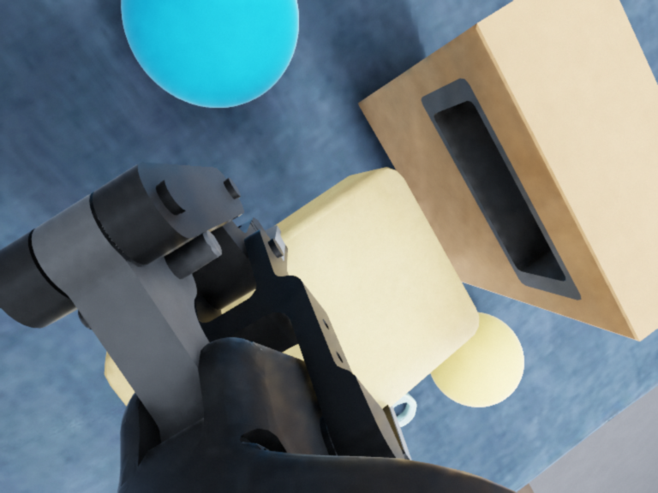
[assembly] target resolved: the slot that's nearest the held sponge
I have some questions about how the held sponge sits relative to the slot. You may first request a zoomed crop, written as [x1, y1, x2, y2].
[290, 40, 640, 390]
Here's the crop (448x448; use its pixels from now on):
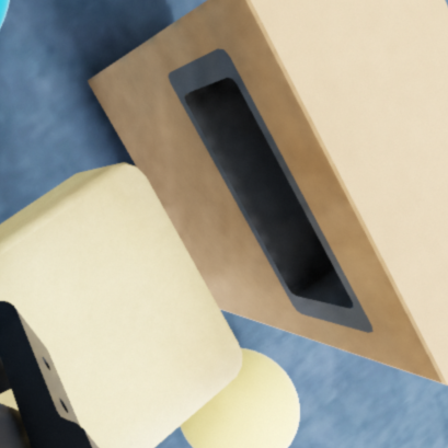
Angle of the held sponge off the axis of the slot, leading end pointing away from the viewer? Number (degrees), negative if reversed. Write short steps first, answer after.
If it were straight, the held sponge would be seen about 74° from end-on
It's seen about 65° from end-on
Its back end leans 74 - 65 = 9° toward the viewer, so its leading end points away from the viewer
So: 9
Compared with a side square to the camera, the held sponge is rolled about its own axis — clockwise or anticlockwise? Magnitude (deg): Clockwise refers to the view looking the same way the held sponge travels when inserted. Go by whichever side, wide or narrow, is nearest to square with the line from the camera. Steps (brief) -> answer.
Across its leading end, its midline runs from [117, 167] to [219, 348]
Square to the camera, that would run from [104, 176] to [239, 349]
So it's rolled about 20° clockwise
So: clockwise, 20°
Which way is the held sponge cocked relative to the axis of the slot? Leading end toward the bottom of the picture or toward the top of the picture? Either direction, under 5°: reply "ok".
ok
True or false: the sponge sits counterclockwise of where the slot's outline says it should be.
False.
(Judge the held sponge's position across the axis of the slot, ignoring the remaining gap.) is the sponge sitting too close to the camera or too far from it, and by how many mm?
too far from the camera, 2.4 mm
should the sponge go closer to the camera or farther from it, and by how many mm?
closer to the camera, 2.4 mm
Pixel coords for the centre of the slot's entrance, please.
[265, 197]
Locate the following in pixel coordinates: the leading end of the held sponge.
[170, 261]
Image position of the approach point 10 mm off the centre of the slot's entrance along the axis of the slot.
[238, 216]
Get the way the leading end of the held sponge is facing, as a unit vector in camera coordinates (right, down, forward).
[0.78, -0.56, 0.28]
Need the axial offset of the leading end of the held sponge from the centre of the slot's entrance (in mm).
33.8 mm
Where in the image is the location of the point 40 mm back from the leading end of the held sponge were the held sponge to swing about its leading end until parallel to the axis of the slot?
[56, 338]
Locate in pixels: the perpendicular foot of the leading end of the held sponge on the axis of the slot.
[173, 260]
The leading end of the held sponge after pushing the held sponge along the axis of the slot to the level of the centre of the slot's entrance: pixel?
[262, 199]
